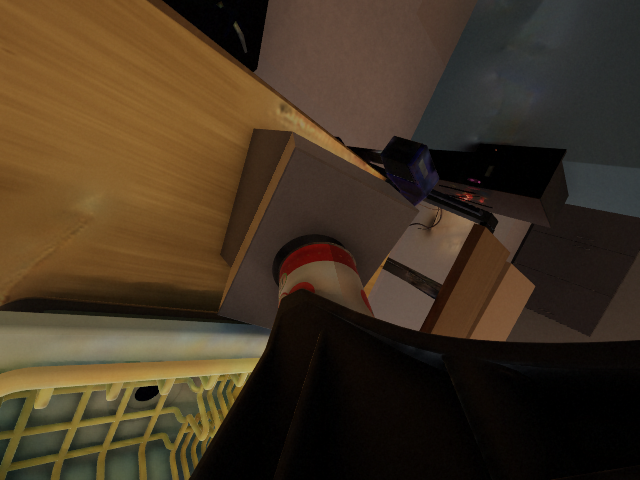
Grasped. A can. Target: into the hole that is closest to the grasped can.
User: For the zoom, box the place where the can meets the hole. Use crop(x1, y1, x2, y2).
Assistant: crop(210, 190, 380, 360)
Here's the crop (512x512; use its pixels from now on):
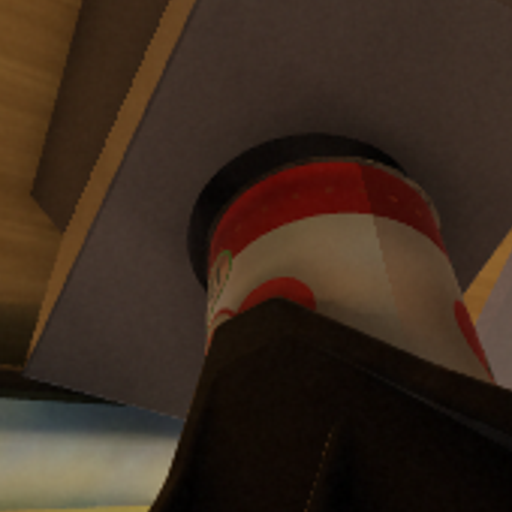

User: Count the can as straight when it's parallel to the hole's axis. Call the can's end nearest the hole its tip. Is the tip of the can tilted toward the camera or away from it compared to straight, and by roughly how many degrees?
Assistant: Toward the camera, 4°

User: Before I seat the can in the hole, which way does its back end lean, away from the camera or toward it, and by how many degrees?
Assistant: Away from the camera, by 4 degrees.

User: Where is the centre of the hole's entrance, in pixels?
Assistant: [309, 239]

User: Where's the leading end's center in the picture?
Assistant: [325, 255]

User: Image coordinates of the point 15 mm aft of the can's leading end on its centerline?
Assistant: [334, 310]

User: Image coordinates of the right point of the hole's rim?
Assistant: [427, 219]

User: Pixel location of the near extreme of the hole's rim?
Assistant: [291, 135]

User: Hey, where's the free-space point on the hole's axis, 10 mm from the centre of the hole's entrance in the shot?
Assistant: [313, 270]

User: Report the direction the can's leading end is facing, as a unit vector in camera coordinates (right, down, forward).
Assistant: [-0.12, -0.54, 0.83]

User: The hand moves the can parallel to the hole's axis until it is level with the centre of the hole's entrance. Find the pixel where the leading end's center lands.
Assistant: [322, 240]
